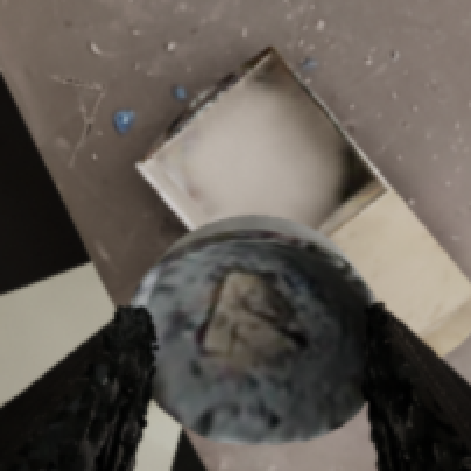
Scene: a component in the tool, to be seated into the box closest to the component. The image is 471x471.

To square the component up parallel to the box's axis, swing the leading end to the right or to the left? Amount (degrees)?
1 deg right
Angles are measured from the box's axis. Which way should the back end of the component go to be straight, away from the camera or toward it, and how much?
Toward the camera, 4 degrees.
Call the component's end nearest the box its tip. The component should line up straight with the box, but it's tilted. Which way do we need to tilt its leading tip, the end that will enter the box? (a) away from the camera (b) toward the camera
a
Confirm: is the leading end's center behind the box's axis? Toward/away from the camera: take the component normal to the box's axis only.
yes
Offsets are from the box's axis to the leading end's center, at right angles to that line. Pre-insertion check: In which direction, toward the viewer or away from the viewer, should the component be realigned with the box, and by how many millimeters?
Toward the viewer, 23 mm
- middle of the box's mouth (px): (263, 179)
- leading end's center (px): (256, 312)
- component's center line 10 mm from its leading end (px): (254, 340)
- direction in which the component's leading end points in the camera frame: [0.01, -0.27, 0.96]
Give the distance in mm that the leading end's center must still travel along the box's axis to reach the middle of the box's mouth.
Hard to tell when looking along the axis: about 28 to 43 mm. A look from the side would help.
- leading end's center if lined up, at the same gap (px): (261, 213)
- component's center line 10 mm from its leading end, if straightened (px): (254, 336)
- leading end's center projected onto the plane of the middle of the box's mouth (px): (260, 256)
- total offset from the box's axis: 23 mm
